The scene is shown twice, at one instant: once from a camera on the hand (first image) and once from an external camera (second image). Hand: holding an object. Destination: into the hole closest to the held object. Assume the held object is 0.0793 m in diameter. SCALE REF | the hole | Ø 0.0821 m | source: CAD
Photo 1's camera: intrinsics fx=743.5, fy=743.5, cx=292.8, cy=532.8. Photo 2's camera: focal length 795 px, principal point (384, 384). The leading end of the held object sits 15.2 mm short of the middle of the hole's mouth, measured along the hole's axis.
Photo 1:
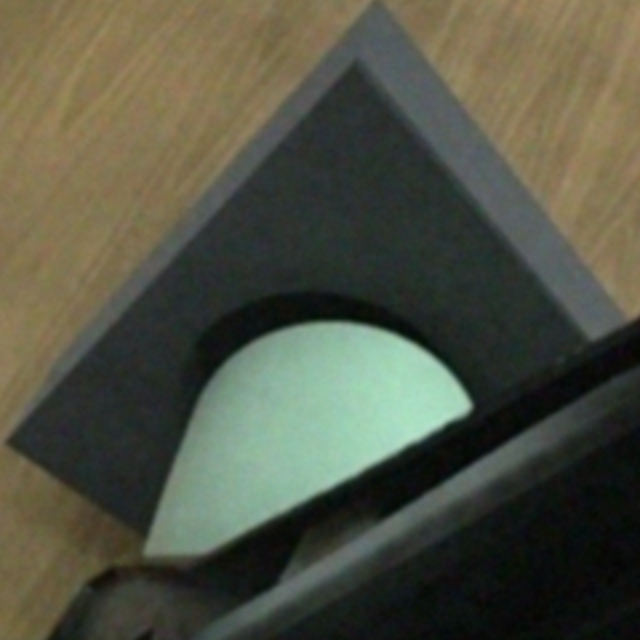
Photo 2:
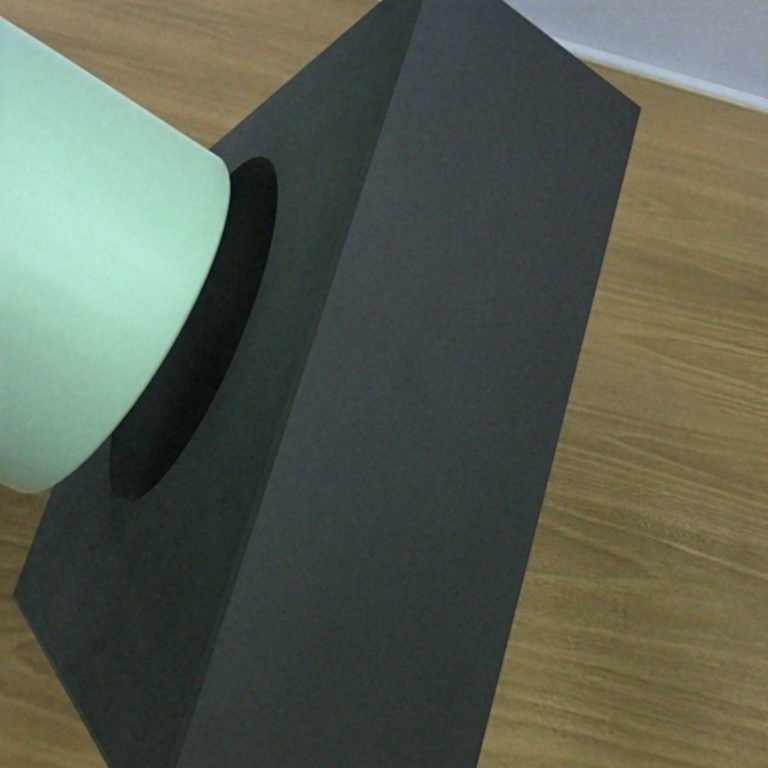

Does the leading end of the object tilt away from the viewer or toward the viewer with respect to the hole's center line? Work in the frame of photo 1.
Away
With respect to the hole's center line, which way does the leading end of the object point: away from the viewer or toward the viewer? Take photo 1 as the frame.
Away
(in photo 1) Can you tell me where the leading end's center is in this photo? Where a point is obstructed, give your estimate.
(332, 461)
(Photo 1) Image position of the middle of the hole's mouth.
(315, 423)
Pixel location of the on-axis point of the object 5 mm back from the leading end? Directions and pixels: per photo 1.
(330, 471)
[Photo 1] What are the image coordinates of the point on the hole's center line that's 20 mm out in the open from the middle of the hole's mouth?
(305, 470)
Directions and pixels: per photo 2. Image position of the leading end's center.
(114, 316)
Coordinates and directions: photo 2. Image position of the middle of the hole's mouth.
(184, 324)
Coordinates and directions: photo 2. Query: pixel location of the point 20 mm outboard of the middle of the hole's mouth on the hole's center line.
(96, 288)
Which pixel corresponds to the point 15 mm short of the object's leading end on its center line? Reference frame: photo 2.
(46, 278)
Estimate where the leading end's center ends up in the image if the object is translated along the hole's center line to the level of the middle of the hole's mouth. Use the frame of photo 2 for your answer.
(183, 343)
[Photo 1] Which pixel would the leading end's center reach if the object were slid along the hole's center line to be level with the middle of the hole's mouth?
(338, 426)
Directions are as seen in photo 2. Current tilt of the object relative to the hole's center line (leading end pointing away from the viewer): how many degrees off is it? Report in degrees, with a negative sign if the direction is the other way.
5.8
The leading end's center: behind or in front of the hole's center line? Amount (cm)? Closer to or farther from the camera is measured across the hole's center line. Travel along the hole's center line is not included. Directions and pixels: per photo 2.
0.51 cm in front
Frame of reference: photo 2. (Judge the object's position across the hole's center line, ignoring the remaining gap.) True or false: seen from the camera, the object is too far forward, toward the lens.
True
